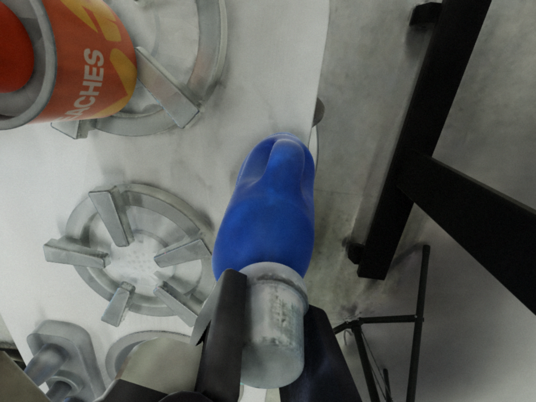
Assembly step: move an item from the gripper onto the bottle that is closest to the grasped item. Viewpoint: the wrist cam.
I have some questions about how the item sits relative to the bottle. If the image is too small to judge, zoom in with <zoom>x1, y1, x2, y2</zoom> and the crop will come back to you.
<zoom>190, 232, 360, 402</zoom>
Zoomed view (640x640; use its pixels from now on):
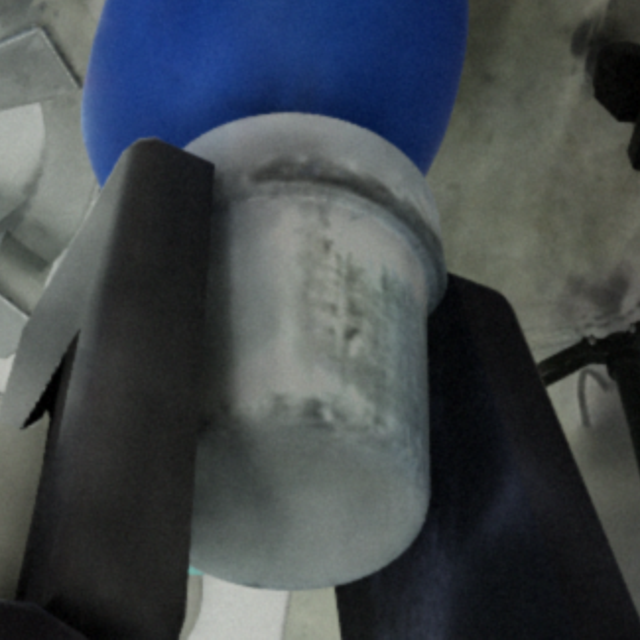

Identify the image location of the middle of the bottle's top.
[255, 183]

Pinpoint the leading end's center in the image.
[292, 226]

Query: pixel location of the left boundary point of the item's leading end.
[147, 210]

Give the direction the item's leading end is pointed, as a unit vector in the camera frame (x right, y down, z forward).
[0.03, -0.43, 0.90]

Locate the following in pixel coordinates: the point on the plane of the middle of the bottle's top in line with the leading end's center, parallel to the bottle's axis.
[296, 192]

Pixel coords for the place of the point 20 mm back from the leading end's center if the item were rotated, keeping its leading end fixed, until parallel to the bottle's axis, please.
[268, 442]

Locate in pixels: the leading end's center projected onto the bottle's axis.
[249, 217]

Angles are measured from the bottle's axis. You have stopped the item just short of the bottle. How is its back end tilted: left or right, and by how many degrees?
Right, 3°

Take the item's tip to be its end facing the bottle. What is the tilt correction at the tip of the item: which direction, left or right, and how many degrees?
Right, 3°
